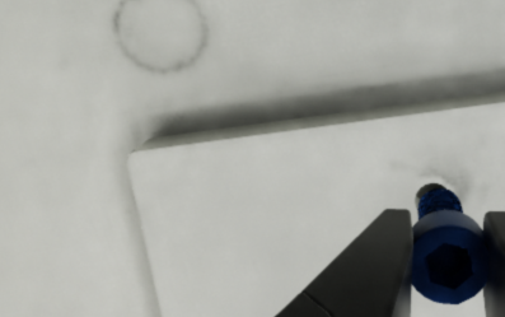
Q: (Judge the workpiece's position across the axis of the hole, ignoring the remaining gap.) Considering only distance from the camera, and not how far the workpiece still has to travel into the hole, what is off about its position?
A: It is too close to the camera
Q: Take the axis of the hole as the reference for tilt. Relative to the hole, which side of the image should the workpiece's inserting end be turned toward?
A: Left
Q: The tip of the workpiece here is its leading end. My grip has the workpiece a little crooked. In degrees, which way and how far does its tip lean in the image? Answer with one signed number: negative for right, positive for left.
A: -3°
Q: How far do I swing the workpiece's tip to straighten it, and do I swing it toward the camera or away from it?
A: 2°, toward the camera
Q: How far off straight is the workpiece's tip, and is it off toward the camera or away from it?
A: 2°, away from the camera
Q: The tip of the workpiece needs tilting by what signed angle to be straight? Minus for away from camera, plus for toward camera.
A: +2°
